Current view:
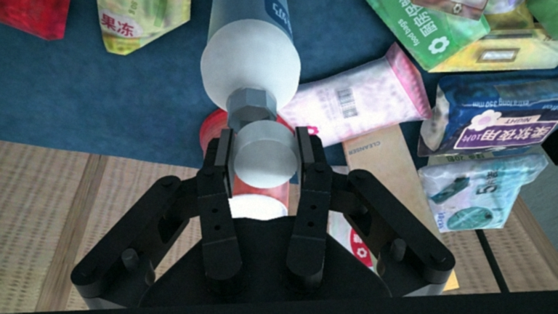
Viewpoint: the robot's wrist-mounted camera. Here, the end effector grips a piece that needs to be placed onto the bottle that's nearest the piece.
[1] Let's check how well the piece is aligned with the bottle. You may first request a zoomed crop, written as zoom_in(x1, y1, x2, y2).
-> zoom_in(200, 70, 320, 190)
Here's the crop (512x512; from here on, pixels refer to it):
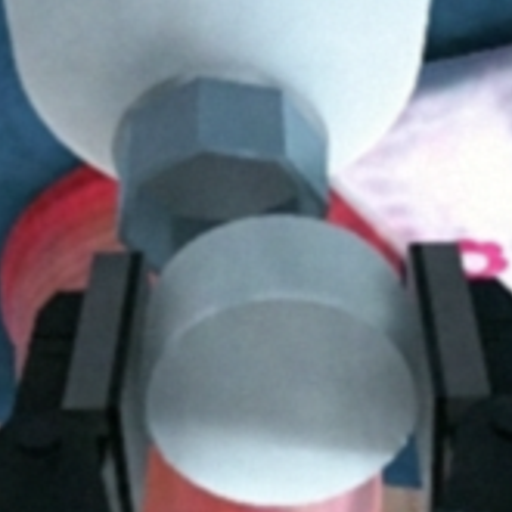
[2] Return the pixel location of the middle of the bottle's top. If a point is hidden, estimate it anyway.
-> (223, 223)
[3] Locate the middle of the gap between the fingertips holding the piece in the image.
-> (280, 327)
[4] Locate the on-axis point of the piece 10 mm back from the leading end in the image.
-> (280, 372)
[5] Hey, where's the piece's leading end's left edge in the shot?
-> (145, 330)
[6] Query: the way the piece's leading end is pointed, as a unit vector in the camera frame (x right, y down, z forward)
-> [-0.05, -0.62, 0.78]
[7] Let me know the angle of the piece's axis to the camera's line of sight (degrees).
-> 36.6
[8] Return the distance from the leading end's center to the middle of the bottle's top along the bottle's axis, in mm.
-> 16.0
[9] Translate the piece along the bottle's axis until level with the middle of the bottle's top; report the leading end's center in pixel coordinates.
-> (274, 243)
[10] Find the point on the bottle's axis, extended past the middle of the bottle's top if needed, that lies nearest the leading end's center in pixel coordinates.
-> (224, 308)
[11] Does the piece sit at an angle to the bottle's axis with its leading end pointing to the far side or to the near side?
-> Far side
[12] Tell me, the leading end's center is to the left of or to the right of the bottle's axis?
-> Right
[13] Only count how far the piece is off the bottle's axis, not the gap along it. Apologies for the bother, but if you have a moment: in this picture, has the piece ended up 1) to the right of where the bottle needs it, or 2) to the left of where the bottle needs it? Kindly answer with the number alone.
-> 1
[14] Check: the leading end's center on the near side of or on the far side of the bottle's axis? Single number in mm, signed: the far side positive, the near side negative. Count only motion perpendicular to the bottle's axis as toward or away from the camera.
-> 4.1
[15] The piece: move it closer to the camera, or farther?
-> Closer
